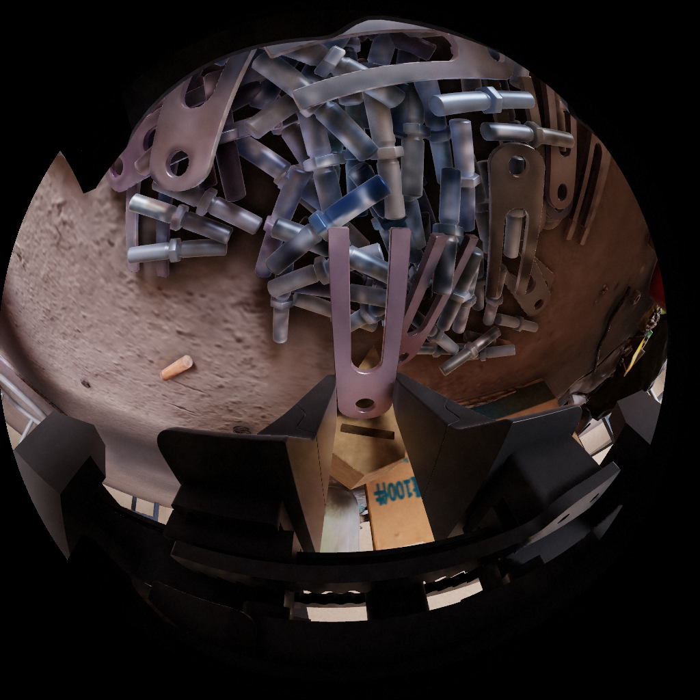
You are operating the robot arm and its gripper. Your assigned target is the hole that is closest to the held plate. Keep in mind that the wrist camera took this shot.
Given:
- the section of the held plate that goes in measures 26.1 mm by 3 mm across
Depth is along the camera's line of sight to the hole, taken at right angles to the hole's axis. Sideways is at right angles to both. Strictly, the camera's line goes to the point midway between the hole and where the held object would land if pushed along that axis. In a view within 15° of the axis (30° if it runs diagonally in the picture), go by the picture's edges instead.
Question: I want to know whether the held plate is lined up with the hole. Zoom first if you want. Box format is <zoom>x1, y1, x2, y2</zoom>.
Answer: <zoom>210, 220, 520, 530</zoom>
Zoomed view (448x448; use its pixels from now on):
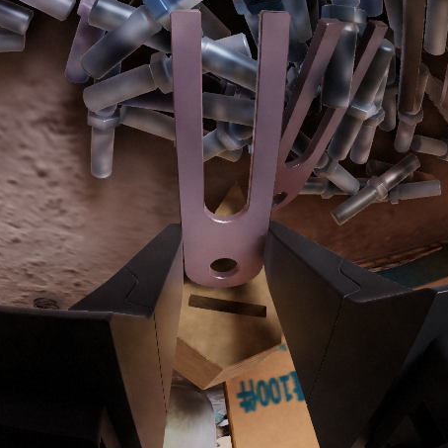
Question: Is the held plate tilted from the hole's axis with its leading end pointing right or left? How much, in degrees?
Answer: 15° right
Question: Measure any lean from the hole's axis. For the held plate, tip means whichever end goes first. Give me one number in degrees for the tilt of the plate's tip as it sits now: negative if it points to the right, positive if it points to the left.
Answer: -15°
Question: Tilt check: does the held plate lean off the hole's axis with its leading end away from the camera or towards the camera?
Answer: towards
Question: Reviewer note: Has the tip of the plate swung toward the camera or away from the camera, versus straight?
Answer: The tip has swung 7° toward the camera.
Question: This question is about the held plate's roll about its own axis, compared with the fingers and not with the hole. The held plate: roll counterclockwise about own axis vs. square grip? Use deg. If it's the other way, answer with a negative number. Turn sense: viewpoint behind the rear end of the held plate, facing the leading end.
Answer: -1
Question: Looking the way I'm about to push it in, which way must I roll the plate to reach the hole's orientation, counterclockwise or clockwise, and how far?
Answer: Clockwise, 7°.
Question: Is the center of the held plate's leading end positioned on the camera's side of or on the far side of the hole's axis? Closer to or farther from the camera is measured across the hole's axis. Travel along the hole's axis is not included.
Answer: far side
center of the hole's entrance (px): (228, 306)
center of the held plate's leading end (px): (222, 284)
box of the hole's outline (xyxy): [187, 293, 266, 317]
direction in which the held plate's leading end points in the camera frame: [0.01, 0.83, 0.56]
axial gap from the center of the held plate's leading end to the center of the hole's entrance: 3.6 mm
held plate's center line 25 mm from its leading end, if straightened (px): (241, 245)
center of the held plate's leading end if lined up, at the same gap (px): (230, 302)
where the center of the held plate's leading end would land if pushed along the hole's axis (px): (220, 289)
